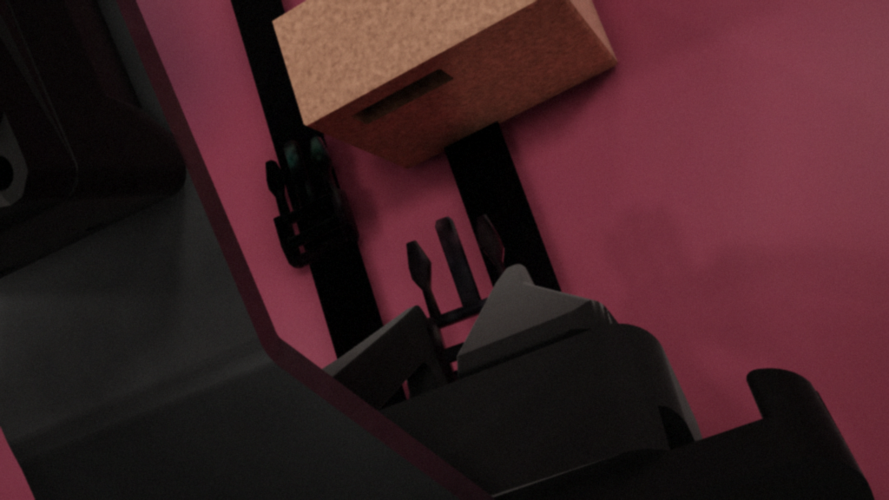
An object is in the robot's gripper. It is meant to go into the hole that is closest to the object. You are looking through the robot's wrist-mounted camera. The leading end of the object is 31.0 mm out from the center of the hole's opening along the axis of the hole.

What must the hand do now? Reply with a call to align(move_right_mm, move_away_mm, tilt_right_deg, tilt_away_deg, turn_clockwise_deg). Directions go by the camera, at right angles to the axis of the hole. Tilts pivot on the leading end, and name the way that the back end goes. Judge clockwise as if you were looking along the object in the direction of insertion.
align(0.2, -0.2, 0, 1, -17)
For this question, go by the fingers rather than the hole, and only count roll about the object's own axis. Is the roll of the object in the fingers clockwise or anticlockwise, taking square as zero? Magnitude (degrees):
clockwise, 10 degrees
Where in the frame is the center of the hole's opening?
[401, 97]
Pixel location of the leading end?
[442, 219]
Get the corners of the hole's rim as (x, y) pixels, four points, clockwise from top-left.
[349, 116], [439, 68], [454, 78], [367, 124]
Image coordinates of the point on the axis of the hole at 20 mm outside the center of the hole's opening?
[428, 175]
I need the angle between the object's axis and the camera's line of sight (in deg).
73 degrees
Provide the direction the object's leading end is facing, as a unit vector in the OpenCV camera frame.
[-0.32, -0.91, 0.26]
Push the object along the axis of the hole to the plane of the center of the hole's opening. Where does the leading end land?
[401, 98]
